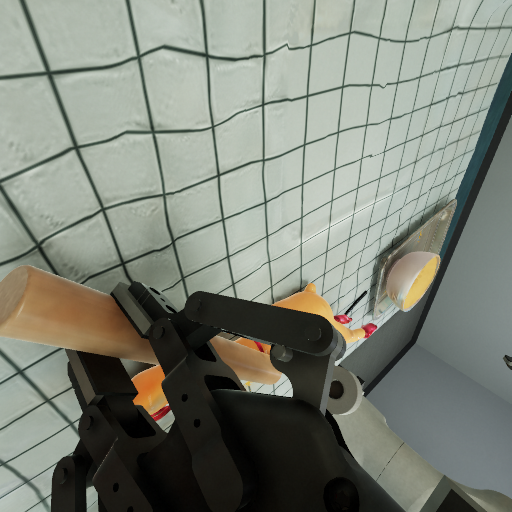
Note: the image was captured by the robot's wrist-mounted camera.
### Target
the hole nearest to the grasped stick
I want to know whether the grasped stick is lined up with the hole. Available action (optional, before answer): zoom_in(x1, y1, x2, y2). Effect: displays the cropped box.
zoom_in(180, 280, 370, 470)
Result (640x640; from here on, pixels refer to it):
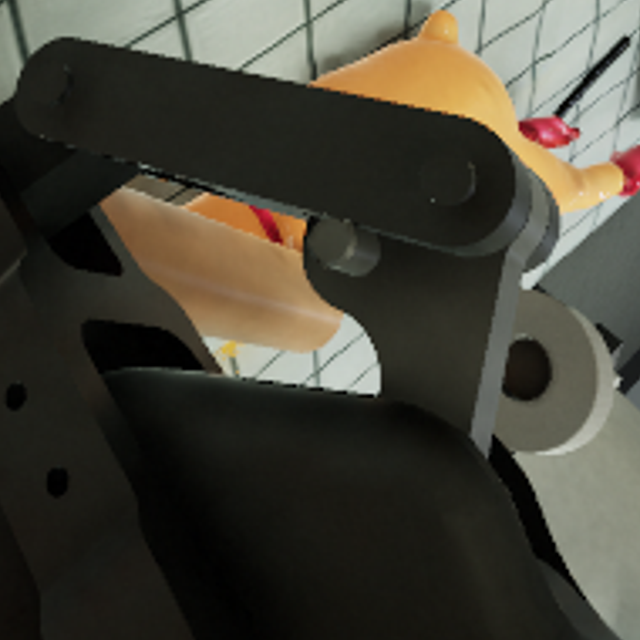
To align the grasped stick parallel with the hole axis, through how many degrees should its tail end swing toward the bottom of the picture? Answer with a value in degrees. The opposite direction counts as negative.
0
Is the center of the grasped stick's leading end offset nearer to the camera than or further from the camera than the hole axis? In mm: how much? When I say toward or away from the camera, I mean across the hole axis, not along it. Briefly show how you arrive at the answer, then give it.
Leading end at (304, 304), hole at (520, 367)
Gap along the axis ≈ 234.6 mm
Pushed straight in, it lands at (525, 365)
Its miss has a component of 4.5 px nearer to the camera
Scale that way ≈ 2.11 px/mm
Offset = 4.5 / 2.11 = 2.1 mm
Final answer: 2.1 mm nearer
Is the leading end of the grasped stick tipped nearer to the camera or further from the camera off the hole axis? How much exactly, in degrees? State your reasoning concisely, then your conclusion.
If it were straight, the grasped stick would be seen about 28° from end-on
It's seen about 25° from end-on
Its tail end leans 28 - 25 = 3° nearer to the camera, so its leading end points further from the camera
Final answer: 3° further
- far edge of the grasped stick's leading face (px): (265, 294)
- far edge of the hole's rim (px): (490, 359)
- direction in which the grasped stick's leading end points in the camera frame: [0.45, 0.42, 0.78]
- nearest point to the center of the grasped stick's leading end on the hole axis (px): (297, 308)
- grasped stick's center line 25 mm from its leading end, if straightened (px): (264, 293)
